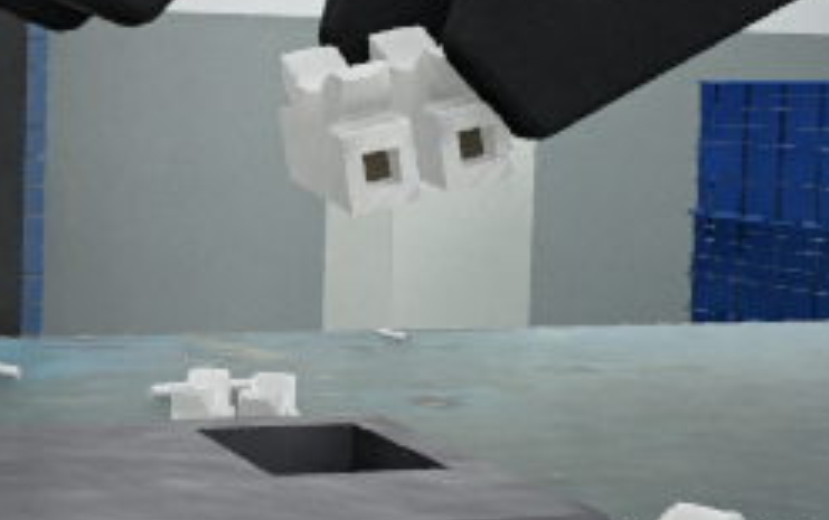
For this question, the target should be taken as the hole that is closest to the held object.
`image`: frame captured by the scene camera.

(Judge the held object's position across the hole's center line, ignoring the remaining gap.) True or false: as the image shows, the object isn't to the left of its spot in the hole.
True

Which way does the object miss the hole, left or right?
right

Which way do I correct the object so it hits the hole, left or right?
left

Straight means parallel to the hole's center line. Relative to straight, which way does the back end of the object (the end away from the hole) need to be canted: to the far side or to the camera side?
Far side

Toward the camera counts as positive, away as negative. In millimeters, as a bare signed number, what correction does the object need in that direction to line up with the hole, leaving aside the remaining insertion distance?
5

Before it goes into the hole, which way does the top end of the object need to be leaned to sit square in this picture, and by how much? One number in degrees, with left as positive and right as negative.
-11°
